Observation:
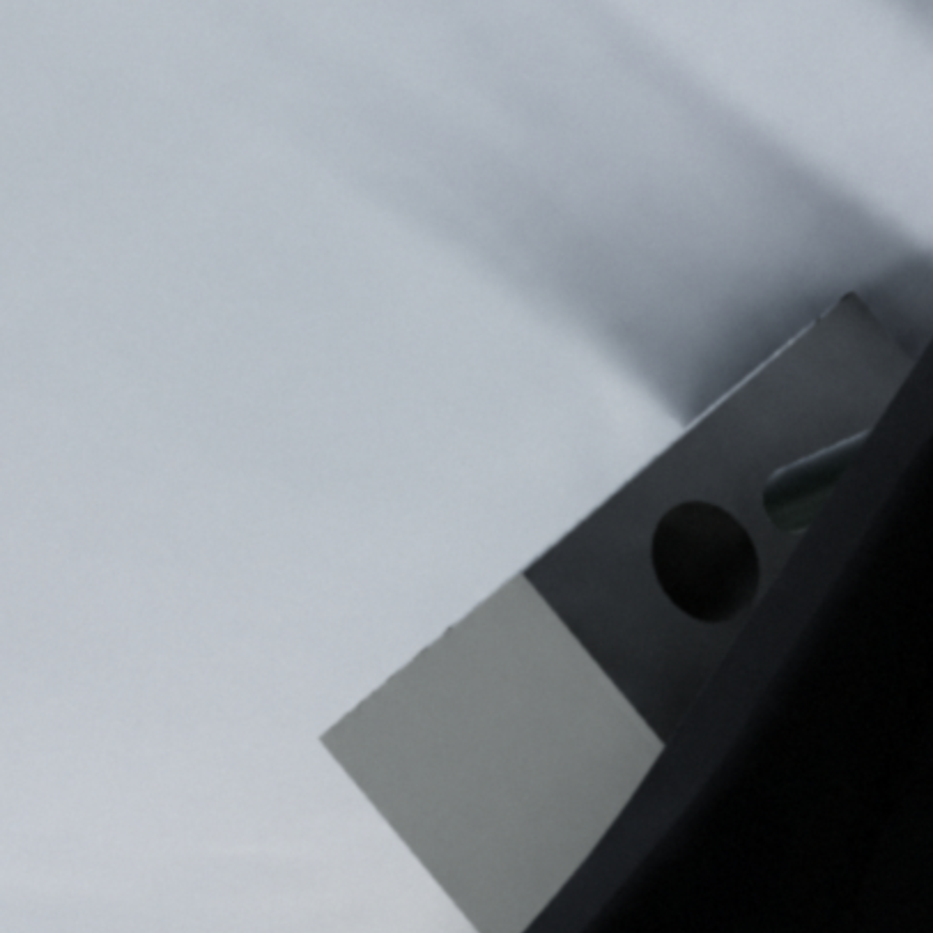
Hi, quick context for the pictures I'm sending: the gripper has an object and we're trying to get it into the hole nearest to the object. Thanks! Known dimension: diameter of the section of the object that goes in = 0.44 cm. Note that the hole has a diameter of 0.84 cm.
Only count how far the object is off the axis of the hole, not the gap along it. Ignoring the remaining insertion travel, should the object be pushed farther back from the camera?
No.

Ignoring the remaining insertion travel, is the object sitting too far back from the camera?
Yes.

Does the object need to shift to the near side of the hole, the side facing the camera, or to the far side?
near

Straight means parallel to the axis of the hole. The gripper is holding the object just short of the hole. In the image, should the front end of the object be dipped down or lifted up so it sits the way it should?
down

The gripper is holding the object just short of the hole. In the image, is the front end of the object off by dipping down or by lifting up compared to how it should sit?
up

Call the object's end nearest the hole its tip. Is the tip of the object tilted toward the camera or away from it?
away
